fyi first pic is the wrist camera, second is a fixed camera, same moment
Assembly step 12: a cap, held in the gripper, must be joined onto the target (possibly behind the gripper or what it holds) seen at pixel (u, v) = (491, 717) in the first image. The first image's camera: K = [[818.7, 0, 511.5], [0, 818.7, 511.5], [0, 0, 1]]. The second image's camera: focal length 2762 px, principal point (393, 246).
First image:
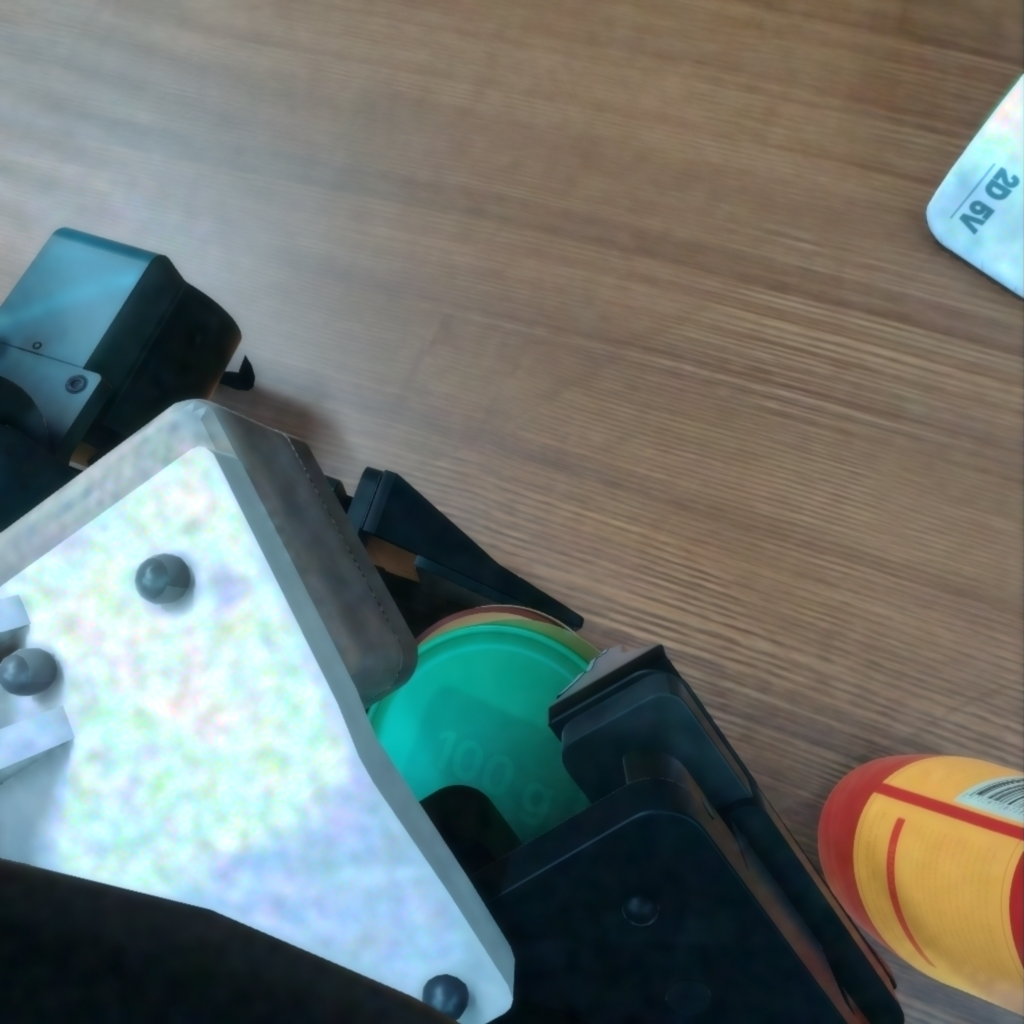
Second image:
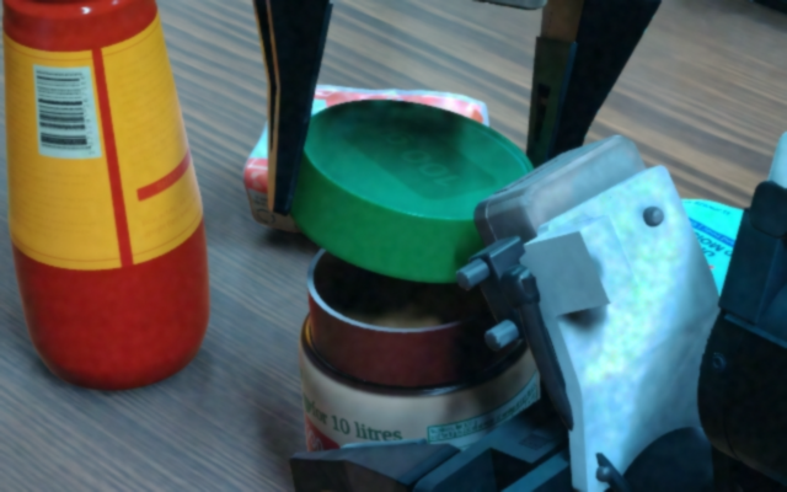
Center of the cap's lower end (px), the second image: (405, 218)
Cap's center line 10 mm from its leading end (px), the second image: (412, 187)
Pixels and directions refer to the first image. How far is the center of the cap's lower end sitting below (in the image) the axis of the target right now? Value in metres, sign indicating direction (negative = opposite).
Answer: 0.009
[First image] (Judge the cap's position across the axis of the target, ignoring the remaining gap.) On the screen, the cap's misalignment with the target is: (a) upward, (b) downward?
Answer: (b) downward
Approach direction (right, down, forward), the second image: [0.06, 0.85, 0.53]
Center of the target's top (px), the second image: (413, 271)
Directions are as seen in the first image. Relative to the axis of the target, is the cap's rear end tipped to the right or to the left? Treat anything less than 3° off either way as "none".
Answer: Left
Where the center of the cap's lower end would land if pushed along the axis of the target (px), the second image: (407, 249)
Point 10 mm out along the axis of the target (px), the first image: (488, 717)
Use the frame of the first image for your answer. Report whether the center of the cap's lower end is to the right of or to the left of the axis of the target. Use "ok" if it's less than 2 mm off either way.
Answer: Right
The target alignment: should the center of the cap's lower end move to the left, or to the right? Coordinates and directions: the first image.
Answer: Left
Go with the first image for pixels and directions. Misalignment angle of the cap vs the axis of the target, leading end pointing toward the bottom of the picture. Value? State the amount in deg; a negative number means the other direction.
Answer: -9
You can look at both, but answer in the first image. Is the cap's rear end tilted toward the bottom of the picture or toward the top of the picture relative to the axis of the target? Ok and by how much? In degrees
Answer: Down, 9°
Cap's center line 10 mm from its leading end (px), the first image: (504, 764)
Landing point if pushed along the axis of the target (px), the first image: (517, 755)
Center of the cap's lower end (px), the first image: (515, 756)
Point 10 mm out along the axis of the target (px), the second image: (411, 240)
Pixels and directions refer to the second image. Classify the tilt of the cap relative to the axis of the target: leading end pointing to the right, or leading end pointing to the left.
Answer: Left
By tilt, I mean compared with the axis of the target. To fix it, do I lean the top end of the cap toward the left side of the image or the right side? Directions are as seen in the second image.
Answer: Left side
